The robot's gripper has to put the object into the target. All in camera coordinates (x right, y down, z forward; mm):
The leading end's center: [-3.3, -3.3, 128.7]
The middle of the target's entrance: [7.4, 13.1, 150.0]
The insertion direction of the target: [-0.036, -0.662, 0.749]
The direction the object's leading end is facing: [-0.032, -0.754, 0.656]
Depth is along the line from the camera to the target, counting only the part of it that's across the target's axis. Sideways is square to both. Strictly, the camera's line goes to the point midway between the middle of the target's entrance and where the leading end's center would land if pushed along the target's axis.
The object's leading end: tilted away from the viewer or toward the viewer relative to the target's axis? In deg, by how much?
8° toward
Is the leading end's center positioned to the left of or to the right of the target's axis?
Left
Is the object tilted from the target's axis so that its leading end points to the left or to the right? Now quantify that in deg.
1° right
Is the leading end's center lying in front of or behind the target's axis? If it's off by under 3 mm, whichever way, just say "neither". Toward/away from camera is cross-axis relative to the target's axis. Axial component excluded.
In front
